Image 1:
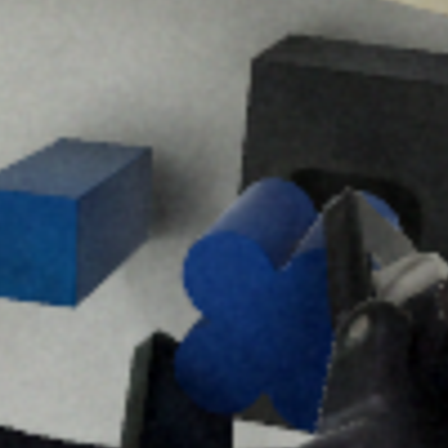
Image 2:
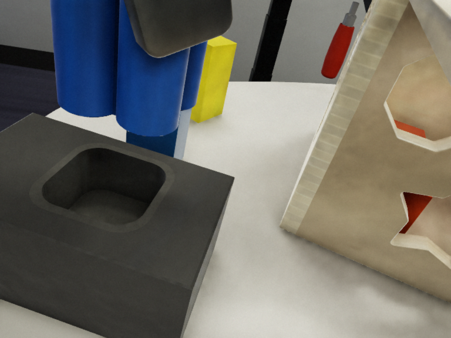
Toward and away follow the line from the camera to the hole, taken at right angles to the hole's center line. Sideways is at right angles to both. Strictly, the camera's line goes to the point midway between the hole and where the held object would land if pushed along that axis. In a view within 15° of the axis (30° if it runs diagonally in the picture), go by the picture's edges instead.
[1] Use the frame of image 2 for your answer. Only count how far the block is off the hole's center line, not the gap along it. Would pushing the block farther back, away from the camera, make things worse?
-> No

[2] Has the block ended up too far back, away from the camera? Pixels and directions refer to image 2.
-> No

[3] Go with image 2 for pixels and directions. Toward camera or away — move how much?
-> 2 mm away from the camera.

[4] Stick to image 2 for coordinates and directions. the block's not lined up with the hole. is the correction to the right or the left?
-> to the left

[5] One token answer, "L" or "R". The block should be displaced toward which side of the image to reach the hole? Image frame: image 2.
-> L

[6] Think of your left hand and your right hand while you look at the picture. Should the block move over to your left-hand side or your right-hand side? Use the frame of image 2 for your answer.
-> It should move over to the left-hand side.
